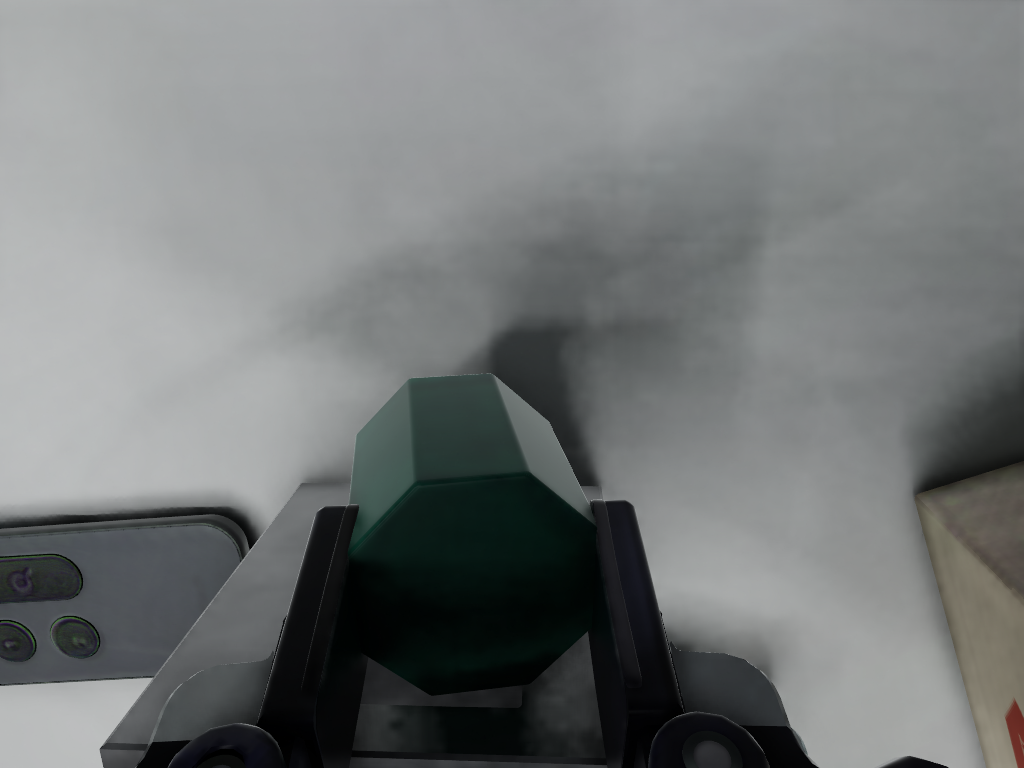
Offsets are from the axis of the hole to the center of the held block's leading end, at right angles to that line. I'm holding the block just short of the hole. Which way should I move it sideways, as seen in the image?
Left.
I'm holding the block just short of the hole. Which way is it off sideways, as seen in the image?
Right.
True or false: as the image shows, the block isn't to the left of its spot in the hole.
True
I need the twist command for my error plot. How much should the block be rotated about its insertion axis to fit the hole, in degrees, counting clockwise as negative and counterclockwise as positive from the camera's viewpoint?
-11°
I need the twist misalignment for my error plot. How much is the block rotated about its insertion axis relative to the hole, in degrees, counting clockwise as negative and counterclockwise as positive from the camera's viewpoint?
11°
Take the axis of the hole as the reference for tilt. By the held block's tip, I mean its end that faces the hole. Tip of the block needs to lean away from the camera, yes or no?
No
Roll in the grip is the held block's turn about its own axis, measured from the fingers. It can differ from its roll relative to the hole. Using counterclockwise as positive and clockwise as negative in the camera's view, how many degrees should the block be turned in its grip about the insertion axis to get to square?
-6°
